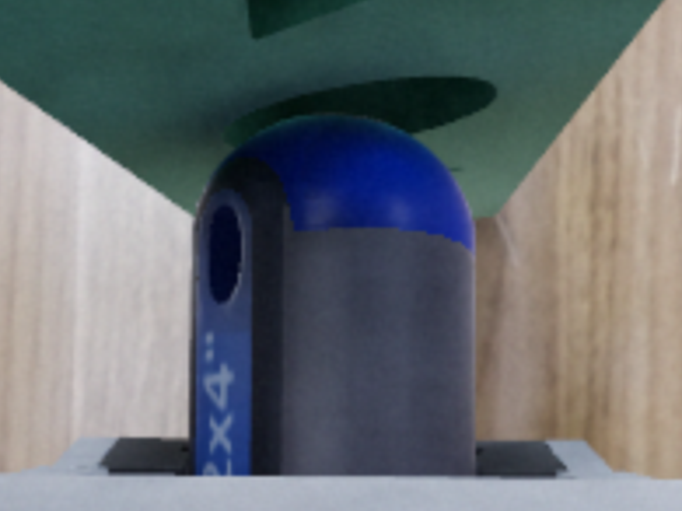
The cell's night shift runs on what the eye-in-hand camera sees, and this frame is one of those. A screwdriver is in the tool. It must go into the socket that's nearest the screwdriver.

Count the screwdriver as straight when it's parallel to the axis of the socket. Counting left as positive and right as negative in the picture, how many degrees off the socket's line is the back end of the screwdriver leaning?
8°
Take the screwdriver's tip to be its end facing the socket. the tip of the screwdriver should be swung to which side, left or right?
left
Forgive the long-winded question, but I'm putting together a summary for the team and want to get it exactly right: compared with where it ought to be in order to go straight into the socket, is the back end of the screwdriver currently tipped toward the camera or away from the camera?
Toward
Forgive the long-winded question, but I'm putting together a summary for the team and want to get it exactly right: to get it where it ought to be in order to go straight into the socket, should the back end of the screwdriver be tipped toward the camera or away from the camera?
Away
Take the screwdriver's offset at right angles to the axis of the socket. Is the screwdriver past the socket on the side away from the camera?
No
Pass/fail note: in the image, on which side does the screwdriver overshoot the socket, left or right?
Left
